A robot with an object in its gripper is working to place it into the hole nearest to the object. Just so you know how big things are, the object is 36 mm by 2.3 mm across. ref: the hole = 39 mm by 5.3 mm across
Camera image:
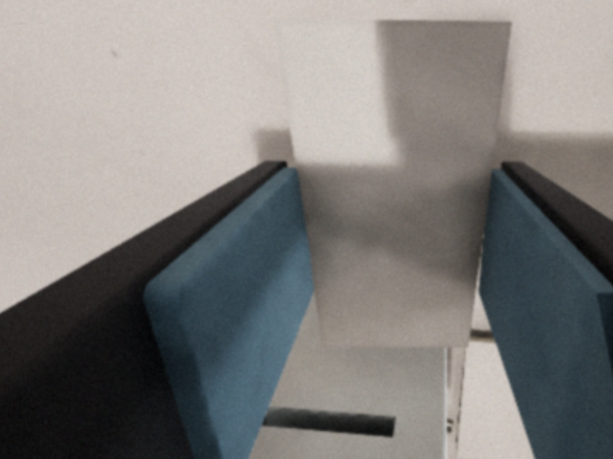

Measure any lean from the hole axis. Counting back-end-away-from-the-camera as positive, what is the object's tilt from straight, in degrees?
-3 degrees

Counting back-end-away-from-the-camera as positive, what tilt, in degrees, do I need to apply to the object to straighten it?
3 degrees

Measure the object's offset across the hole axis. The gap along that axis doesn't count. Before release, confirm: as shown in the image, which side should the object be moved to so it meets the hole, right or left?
Left

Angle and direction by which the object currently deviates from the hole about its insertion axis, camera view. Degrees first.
7° counterclockwise

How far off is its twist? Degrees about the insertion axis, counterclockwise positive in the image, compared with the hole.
+7

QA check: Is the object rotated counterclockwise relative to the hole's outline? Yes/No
Yes

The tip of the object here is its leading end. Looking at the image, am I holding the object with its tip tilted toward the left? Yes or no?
Yes

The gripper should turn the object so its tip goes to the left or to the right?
So the tip goes to the right.
